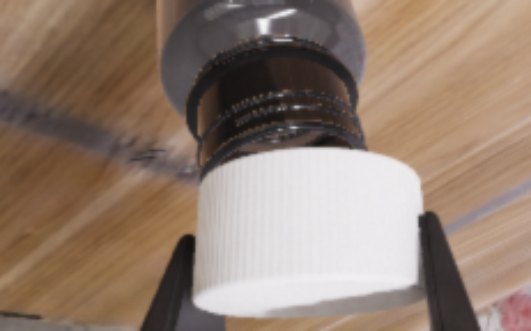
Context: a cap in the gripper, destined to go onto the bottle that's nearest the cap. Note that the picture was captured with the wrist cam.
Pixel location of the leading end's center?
[311, 191]

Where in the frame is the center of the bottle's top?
[288, 180]

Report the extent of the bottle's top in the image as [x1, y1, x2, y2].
[199, 126, 370, 223]

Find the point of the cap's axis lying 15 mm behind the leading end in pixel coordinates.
[313, 280]

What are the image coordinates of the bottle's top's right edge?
[371, 163]

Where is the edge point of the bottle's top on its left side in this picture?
[201, 199]

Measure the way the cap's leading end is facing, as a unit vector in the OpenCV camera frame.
[-0.05, -0.90, 0.44]

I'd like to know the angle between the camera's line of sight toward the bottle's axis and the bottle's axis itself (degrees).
57.7°

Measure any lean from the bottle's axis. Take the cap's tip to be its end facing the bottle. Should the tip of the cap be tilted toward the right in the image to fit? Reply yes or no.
no

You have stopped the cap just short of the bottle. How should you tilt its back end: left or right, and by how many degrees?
Right, 10.2°

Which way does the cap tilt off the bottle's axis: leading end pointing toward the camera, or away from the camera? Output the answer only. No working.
Toward

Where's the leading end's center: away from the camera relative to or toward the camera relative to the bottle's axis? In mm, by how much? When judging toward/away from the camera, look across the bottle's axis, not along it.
Toward, 9 mm

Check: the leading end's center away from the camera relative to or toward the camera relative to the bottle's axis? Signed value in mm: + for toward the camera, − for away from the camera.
9

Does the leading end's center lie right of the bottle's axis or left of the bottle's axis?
Right

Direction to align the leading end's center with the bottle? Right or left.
Left
